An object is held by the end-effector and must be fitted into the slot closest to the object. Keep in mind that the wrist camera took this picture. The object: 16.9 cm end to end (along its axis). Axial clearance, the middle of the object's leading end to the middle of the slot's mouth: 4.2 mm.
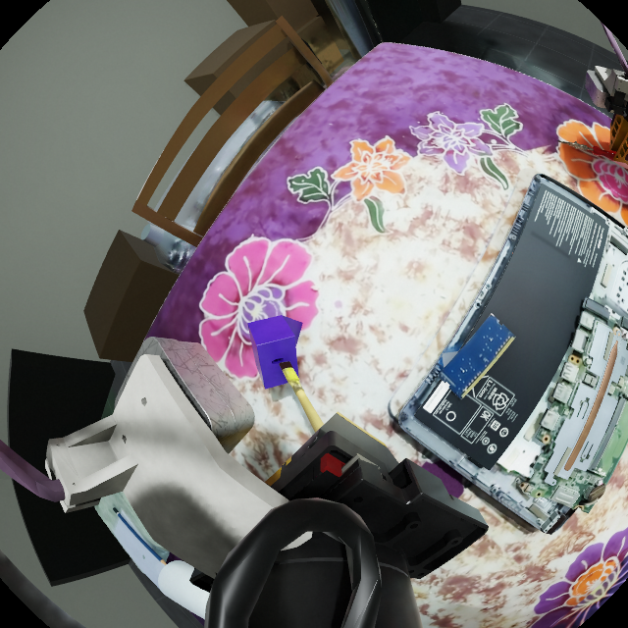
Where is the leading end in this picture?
[284, 362]
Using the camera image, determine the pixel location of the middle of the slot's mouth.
[277, 361]
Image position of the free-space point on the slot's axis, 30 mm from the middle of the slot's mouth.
[288, 382]
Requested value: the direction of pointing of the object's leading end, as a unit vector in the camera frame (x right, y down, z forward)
[-0.37, -0.42, 0.82]
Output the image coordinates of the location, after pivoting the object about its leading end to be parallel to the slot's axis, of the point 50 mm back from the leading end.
[304, 401]
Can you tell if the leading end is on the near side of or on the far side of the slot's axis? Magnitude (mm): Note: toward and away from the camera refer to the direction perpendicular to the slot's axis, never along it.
far side, 1.5 mm
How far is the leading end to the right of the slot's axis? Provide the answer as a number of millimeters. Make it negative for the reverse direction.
+4.4
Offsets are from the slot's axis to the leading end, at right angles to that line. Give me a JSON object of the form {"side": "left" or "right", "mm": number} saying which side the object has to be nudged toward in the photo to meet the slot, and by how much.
{"side": "left", "mm": 4.4}
